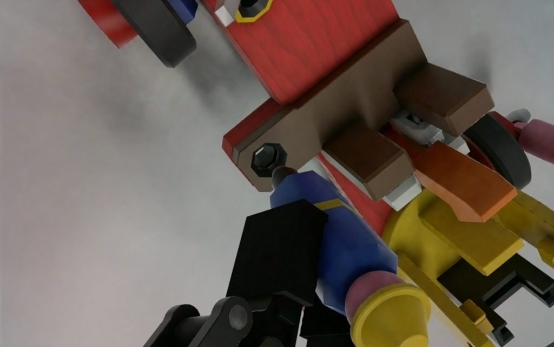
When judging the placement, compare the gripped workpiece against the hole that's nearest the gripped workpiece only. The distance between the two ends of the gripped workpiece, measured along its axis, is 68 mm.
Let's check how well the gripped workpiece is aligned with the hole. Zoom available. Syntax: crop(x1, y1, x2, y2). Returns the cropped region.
crop(170, 70, 320, 220)
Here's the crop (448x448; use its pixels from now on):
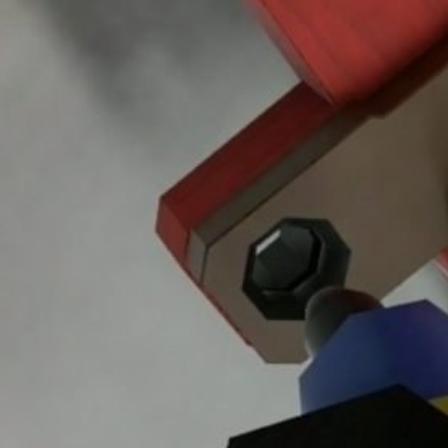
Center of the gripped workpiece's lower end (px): (328, 307)
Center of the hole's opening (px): (296, 270)
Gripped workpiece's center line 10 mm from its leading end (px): (366, 357)
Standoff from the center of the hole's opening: 24 mm
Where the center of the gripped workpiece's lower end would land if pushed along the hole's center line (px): (250, 217)
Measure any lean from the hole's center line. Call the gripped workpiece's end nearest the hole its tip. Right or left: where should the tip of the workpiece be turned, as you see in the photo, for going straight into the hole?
left
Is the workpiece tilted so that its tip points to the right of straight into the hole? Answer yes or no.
yes
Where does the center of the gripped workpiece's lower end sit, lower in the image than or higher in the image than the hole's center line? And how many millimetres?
7 mm higher
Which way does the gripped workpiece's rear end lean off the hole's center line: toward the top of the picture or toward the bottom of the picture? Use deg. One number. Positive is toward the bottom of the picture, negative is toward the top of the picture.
2
